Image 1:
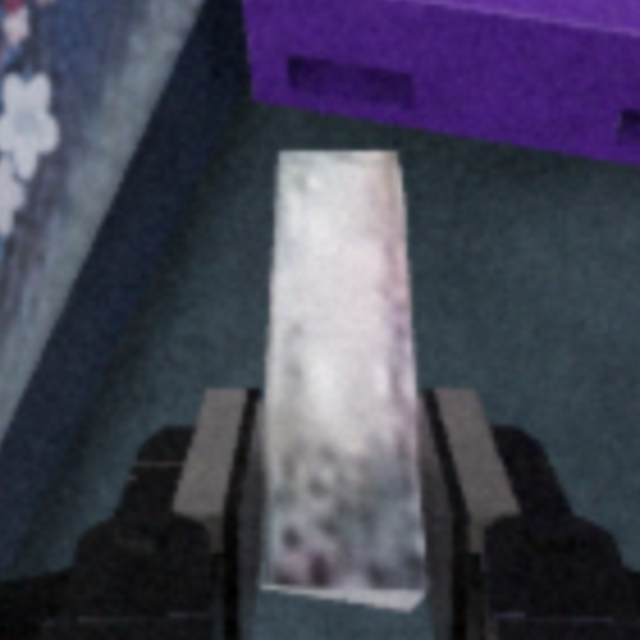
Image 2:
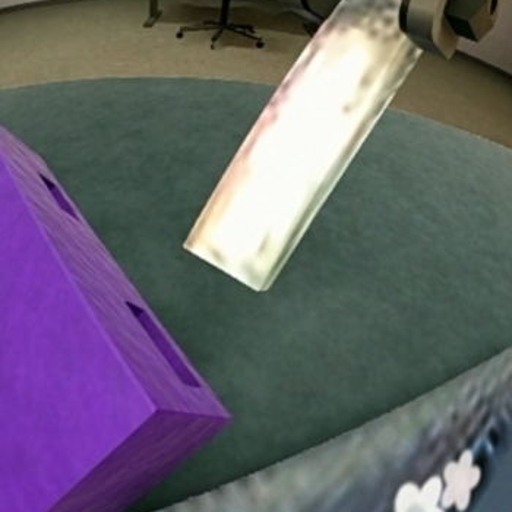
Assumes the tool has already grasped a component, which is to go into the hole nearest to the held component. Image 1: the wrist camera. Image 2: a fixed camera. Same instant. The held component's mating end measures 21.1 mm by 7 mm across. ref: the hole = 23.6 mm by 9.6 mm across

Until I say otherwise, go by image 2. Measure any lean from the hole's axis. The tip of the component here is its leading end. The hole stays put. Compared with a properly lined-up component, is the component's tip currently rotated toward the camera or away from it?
The tip is rotated 5° away from the camera.
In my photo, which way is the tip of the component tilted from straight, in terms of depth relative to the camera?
Away from the camera
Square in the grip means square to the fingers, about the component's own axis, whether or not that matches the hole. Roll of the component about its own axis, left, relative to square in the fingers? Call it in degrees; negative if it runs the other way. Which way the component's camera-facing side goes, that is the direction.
-1
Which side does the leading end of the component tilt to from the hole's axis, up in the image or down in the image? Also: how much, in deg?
down, 18°
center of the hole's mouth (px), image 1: (350, 82)
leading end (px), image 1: (339, 166)
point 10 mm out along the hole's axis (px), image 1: (338, 124)
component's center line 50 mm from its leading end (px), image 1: (339, 401)
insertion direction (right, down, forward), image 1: [0.24, -0.76, 0.60]
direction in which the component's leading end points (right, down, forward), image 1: [0.01, -0.63, 0.78]
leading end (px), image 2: (224, 271)
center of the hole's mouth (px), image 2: (162, 343)
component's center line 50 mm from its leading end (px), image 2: (346, 74)
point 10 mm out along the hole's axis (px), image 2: (198, 309)
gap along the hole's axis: 0.0190 m
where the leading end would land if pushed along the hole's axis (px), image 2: (155, 334)
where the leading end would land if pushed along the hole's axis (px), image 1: (363, 84)
